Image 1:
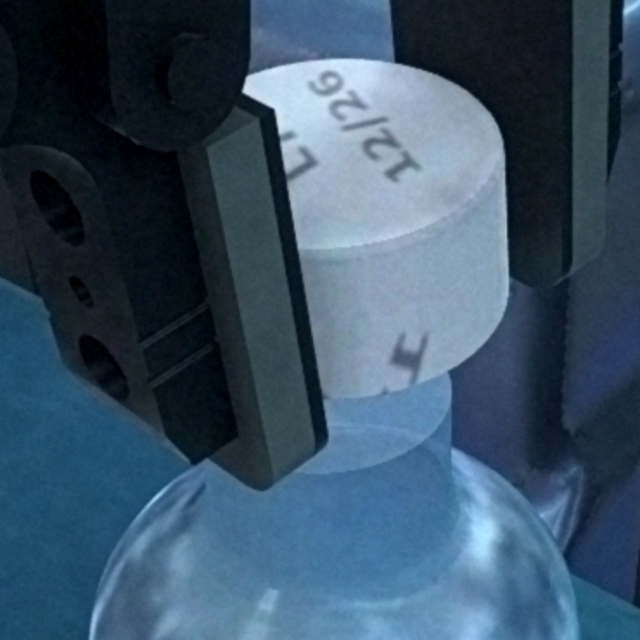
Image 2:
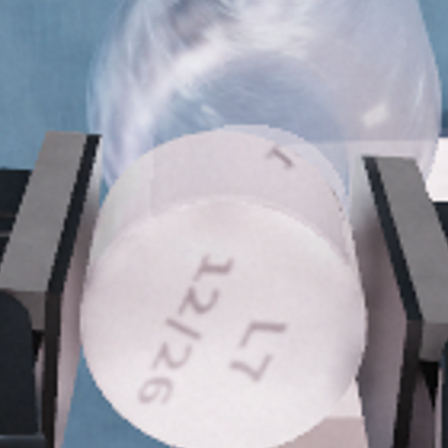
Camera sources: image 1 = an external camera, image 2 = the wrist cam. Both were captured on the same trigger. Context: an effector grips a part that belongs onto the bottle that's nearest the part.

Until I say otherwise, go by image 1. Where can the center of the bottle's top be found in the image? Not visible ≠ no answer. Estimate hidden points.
(325, 390)
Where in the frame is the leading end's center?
(345, 293)
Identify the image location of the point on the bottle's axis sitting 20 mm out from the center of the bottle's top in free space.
(313, 221)
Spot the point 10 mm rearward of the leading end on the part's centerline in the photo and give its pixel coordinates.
(335, 208)
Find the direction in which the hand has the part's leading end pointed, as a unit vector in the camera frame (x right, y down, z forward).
[0.01, 0.70, 0.72]
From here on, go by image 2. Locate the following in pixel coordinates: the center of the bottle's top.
(250, 215)
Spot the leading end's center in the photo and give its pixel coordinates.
(222, 251)
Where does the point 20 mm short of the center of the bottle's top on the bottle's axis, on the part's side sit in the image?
(240, 301)
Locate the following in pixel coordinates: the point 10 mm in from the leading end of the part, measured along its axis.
(221, 297)
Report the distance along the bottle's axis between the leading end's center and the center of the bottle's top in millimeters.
10.7 mm
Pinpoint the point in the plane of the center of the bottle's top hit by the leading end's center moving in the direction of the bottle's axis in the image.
(228, 208)
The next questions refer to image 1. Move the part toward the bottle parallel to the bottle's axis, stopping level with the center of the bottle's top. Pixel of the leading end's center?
(350, 380)
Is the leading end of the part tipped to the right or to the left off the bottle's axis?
Right
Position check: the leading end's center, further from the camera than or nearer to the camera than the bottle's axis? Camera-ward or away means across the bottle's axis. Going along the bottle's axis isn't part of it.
Further
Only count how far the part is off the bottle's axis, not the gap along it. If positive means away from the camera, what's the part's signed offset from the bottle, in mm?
+1.5 mm
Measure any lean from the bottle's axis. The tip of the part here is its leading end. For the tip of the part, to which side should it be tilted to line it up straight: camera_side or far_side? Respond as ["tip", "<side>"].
["tip", "camera_side"]
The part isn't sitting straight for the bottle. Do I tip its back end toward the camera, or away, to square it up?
Away
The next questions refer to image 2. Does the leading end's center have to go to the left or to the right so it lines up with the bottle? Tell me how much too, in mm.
Right, 3.0 mm
